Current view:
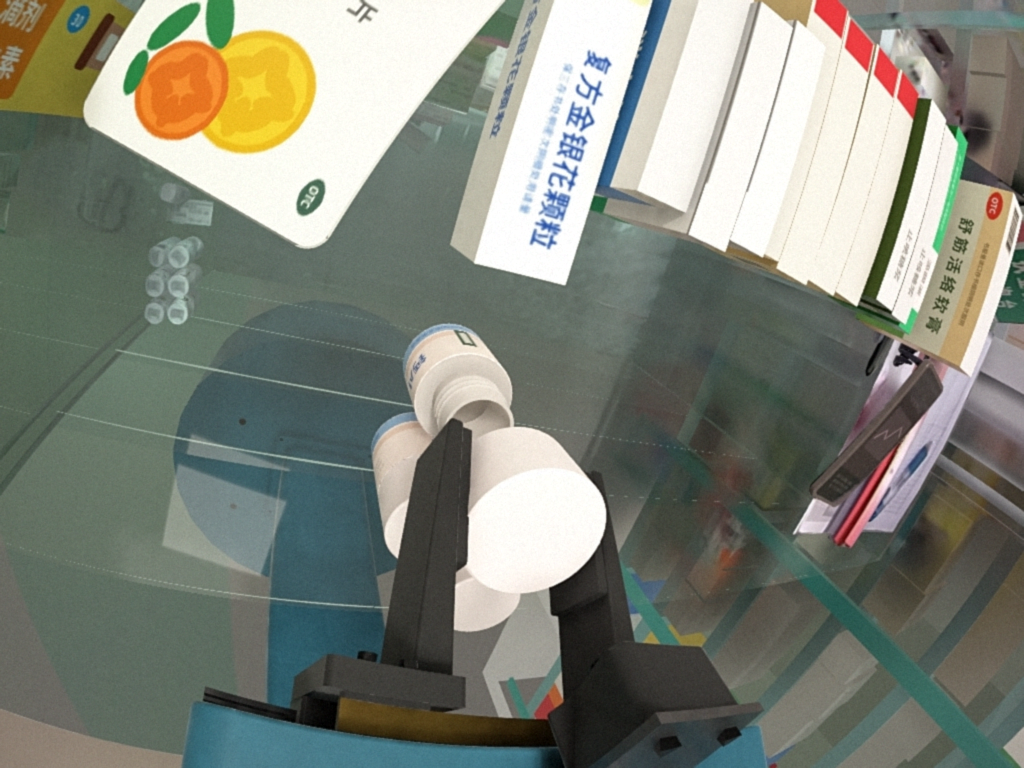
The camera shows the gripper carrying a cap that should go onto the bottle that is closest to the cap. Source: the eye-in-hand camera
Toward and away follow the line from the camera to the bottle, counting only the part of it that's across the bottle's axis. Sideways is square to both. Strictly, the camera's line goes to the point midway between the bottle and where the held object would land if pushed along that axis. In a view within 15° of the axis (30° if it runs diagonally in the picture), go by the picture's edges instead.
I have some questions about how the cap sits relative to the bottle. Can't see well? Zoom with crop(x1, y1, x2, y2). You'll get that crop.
crop(350, 290, 630, 570)
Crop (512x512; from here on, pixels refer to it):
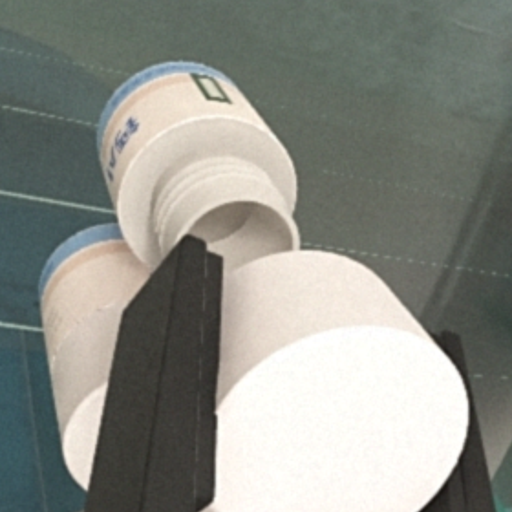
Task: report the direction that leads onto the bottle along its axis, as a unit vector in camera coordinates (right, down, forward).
[-0.31, -0.41, 0.86]
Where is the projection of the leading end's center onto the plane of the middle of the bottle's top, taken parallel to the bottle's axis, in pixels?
[235, 257]
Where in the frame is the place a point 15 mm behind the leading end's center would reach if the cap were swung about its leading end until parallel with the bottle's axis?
[320, 416]
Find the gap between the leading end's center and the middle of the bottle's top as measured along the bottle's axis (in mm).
35.3
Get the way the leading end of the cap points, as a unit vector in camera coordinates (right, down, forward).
[-0.28, -0.32, 0.90]
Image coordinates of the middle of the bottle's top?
[237, 253]
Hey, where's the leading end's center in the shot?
[290, 361]
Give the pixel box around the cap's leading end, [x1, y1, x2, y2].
[169, 249, 402, 458]
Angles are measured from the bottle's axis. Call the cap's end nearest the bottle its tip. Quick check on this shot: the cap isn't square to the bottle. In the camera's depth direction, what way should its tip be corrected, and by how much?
Toward the camera, 6°
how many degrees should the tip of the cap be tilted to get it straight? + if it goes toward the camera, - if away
+6°
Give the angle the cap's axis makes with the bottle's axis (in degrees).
6
